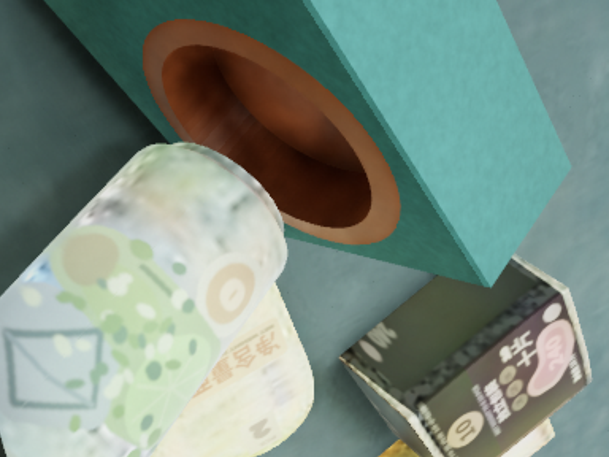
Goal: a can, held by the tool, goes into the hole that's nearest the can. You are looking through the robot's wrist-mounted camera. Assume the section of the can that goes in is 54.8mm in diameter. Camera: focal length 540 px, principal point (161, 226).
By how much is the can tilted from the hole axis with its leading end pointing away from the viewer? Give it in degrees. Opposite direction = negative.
9
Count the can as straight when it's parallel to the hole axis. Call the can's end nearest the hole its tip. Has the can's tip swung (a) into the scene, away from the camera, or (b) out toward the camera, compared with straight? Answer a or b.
a
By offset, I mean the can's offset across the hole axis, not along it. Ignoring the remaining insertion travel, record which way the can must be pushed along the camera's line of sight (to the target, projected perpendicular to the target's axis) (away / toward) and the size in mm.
Toward, 33.1 mm
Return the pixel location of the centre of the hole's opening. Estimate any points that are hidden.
(258, 145)
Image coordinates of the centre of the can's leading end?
(221, 196)
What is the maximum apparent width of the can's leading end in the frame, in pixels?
149 px
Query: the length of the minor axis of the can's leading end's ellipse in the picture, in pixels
68 px
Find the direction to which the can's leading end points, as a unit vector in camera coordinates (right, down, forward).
[0.61, -0.71, 0.35]
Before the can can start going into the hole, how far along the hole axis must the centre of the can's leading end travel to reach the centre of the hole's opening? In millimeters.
5.4 mm
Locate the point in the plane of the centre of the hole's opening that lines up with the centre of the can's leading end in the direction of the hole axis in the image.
(232, 183)
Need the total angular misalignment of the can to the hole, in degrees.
9°
